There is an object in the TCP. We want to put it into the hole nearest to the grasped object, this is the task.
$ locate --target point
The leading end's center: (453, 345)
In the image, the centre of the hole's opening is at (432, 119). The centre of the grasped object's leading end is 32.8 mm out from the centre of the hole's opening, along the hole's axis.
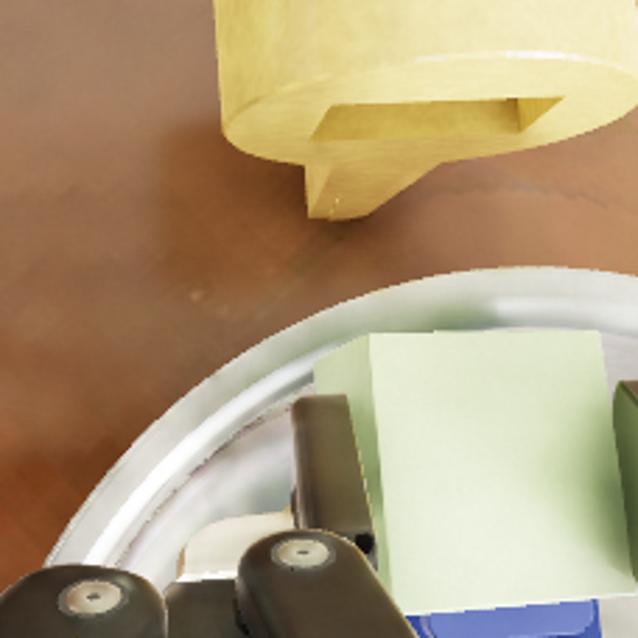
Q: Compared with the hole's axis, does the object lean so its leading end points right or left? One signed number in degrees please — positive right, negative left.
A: 0
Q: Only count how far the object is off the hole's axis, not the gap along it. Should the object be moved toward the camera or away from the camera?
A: away from the camera
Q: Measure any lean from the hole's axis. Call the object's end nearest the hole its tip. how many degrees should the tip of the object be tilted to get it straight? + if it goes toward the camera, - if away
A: +4°
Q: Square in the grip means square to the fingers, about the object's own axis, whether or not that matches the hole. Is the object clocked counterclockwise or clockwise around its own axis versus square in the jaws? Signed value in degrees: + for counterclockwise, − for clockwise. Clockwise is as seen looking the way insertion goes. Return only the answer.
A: -16
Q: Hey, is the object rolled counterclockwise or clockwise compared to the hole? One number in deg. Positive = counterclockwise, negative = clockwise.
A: -11
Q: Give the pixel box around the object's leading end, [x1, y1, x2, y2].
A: [311, 329, 600, 360]
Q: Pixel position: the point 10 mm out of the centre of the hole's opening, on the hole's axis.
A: (439, 188)
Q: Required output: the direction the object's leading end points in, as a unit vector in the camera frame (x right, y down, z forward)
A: [-0.07, -0.96, 0.29]
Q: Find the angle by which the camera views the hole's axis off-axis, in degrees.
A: 76
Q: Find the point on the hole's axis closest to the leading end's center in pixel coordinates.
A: (455, 352)
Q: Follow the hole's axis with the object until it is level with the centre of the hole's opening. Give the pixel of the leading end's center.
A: (428, 97)
